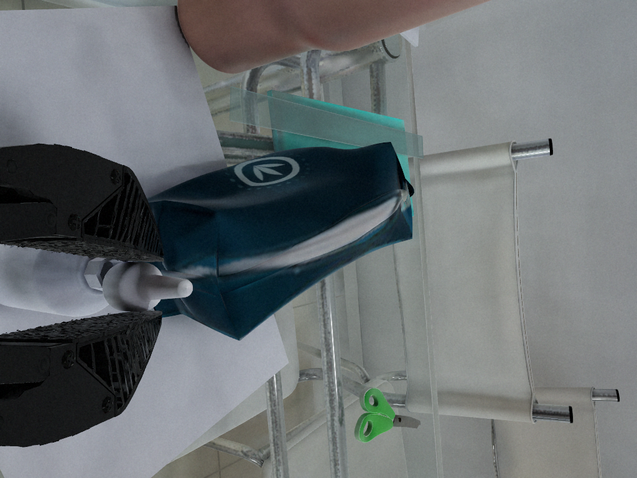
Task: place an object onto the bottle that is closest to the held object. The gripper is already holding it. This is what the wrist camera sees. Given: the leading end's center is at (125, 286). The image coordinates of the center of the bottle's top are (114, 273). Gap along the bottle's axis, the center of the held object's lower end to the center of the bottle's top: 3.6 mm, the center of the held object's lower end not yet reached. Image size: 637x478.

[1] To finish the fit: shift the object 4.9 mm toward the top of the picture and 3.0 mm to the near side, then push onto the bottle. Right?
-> Yes. It's already straight, so go ahead.
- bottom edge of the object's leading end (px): (123, 311)
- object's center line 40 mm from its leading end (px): (182, 288)
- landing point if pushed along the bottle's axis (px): (121, 286)
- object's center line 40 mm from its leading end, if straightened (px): (181, 289)
